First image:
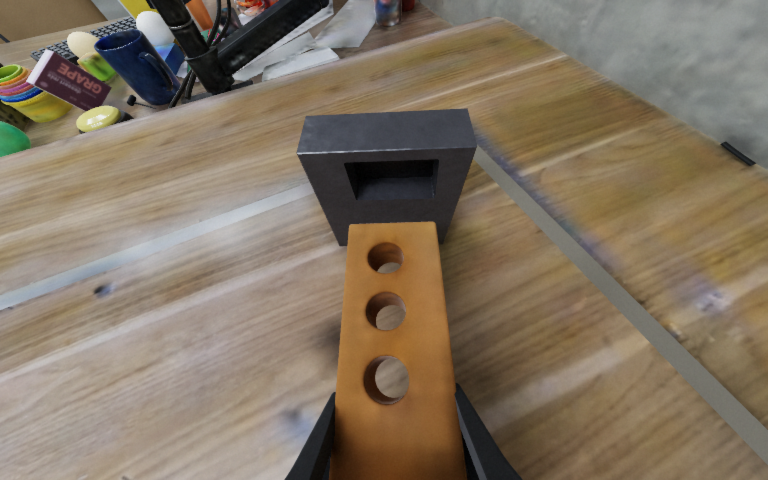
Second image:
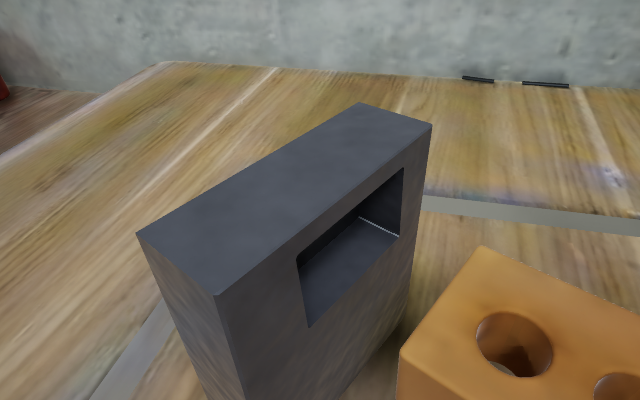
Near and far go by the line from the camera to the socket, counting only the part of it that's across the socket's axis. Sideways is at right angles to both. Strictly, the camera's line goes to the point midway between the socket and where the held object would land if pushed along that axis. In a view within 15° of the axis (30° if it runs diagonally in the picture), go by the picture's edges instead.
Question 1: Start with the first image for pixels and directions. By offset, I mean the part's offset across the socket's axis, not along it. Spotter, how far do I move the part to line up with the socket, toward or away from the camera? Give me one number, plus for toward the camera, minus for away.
+13 mm
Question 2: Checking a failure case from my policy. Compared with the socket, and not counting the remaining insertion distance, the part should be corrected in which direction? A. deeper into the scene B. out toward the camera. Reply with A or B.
B
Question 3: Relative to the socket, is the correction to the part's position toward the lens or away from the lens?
Toward the lens
